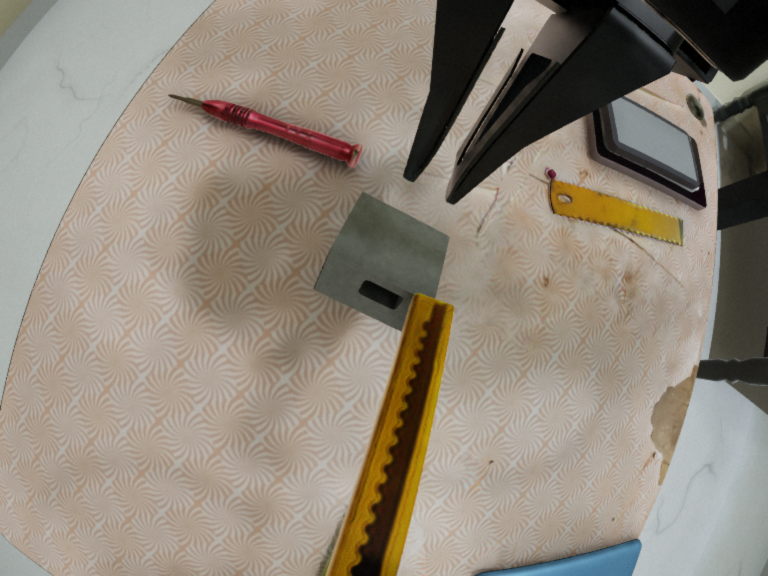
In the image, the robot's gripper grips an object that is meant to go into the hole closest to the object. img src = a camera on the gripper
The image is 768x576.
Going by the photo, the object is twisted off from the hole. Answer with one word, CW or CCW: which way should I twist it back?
CW
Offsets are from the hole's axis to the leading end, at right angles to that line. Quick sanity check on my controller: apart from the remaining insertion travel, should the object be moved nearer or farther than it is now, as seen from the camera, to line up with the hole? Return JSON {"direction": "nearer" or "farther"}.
{"direction": "farther"}
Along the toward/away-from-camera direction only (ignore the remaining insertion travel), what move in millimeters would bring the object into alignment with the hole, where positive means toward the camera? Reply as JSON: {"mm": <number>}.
{"mm": -5.2}
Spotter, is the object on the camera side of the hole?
Yes
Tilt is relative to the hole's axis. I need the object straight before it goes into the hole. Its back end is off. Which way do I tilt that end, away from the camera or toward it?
Away from the camera.
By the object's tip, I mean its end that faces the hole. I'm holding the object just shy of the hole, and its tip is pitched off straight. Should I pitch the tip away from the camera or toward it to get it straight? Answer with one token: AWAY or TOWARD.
TOWARD
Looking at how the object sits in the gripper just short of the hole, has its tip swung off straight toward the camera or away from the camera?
Its tip has swung 5.3° away from the camera.
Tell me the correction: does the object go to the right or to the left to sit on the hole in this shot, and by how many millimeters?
To the left, 17.4 millimeters
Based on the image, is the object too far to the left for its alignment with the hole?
No
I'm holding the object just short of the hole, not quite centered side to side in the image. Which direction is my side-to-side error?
Rightward.
